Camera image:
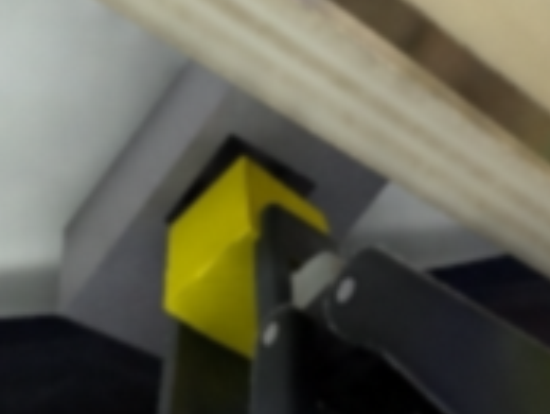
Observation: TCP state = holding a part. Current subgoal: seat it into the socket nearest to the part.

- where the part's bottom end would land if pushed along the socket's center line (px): [242, 209]
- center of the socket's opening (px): [241, 202]
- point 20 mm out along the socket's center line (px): [258, 246]
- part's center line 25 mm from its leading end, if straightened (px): [270, 280]
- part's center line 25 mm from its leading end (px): [253, 286]
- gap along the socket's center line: 6 mm
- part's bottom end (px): [247, 220]
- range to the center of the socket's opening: 18.8 cm
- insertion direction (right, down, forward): [-0.20, -0.33, 0.92]
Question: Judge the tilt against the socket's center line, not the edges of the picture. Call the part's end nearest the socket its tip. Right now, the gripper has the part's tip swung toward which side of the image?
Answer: Right
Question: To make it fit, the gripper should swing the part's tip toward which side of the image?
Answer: Left
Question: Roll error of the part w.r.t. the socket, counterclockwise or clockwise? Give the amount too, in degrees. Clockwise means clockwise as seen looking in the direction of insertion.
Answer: clockwise, 4°
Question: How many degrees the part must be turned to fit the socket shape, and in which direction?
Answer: 4° counterclockwise
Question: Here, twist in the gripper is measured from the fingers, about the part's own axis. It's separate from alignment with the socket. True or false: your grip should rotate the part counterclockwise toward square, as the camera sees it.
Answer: True
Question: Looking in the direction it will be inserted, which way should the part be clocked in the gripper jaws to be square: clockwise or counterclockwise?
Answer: Counterclockwise
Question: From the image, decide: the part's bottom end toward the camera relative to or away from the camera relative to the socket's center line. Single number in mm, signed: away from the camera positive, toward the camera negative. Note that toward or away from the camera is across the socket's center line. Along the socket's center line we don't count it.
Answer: 2
